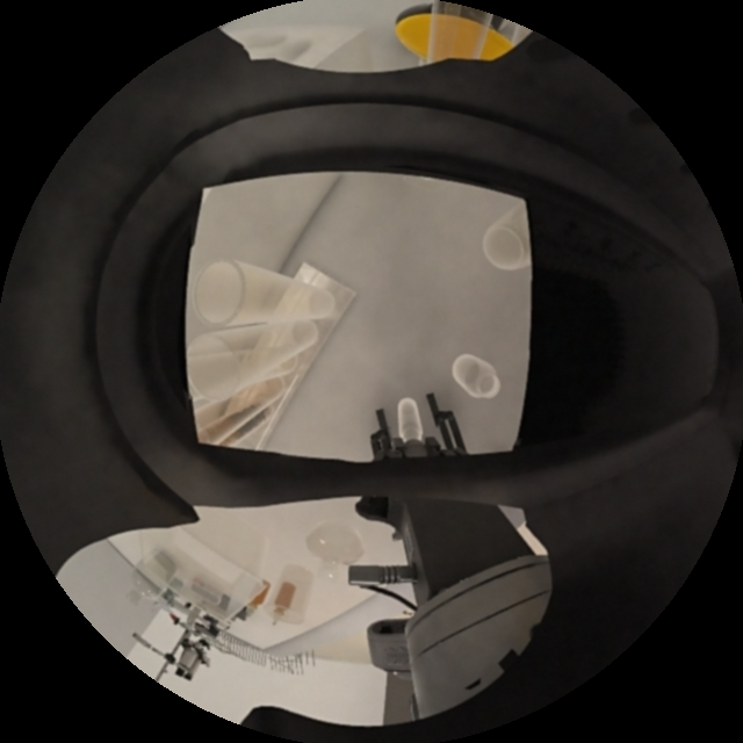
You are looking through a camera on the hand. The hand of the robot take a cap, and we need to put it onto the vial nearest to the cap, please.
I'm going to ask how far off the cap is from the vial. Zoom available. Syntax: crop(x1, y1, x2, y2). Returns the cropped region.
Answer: crop(350, 370, 470, 490)
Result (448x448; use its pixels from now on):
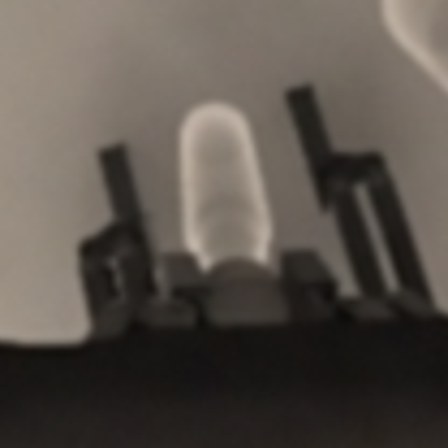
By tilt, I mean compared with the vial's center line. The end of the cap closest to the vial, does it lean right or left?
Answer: It leans left.
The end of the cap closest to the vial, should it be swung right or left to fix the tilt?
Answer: It should be swung right.
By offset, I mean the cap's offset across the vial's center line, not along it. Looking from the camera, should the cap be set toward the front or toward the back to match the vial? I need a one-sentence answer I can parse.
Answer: It should be set toward the front.
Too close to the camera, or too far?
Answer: Too far.
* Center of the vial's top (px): (230, 258)
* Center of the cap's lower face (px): (234, 297)
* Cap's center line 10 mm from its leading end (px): (242, 317)
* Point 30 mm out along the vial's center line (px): (239, 328)
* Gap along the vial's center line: 3.0 mm
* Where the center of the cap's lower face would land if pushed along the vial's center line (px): (233, 290)
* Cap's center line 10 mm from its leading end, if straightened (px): (236, 319)
